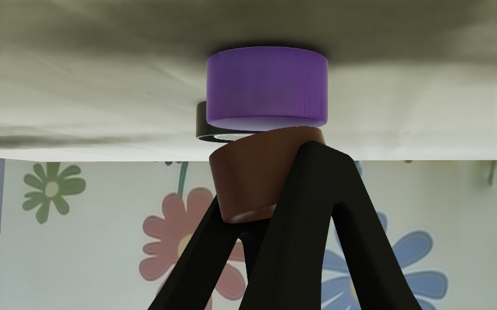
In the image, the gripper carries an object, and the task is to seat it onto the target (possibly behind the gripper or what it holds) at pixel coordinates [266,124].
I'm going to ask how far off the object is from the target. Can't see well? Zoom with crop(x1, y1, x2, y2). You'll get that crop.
crop(160, 10, 410, 260)
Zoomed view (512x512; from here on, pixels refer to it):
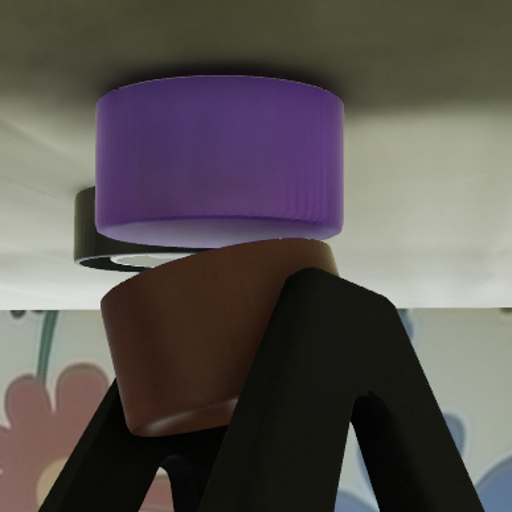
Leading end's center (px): (215, 278)
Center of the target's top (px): (218, 235)
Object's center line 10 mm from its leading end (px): (234, 355)
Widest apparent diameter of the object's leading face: 239 px
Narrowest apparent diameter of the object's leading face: 53 px
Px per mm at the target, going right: 7.9
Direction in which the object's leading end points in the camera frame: [-0.23, -0.95, 0.21]
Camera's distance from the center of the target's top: 14.0 cm
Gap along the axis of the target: 5.7 mm
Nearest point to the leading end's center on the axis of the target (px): (218, 279)
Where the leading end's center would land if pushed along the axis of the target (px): (215, 232)
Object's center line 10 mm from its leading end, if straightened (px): (215, 358)

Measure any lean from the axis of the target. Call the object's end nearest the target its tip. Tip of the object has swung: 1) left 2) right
1

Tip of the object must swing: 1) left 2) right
2

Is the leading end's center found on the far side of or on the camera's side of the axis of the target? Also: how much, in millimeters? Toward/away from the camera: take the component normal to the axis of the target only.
Camera's side, 2.9 mm

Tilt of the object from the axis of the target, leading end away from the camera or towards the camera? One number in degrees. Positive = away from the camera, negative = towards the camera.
8
